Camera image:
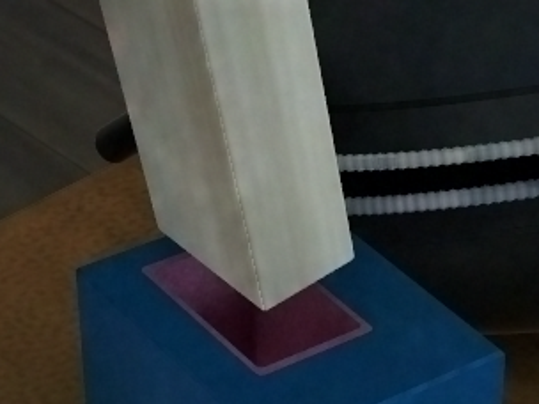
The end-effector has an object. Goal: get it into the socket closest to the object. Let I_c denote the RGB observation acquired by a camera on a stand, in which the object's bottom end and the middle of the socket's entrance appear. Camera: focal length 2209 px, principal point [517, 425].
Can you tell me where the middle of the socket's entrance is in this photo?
[255, 298]
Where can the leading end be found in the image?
[255, 244]
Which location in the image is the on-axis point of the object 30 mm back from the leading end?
[212, 52]
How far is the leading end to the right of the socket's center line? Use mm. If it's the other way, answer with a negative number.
0.1
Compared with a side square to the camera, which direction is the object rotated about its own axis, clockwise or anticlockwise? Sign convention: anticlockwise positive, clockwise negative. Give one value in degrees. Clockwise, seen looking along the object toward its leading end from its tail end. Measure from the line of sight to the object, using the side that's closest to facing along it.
28
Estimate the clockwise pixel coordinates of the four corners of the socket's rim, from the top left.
[150, 271], [251, 233], [363, 326], [259, 369]
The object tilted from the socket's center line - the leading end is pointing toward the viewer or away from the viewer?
Away
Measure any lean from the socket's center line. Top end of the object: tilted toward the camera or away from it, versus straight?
Toward
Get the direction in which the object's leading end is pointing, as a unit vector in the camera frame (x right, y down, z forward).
[0.09, 0.72, 0.69]
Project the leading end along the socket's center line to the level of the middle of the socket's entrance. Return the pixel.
[256, 298]
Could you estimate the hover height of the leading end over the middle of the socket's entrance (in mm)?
8.6 mm
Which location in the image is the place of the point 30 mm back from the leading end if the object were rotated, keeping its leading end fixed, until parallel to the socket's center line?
[252, 39]
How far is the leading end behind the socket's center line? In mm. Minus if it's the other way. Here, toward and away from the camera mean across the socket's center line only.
0.1
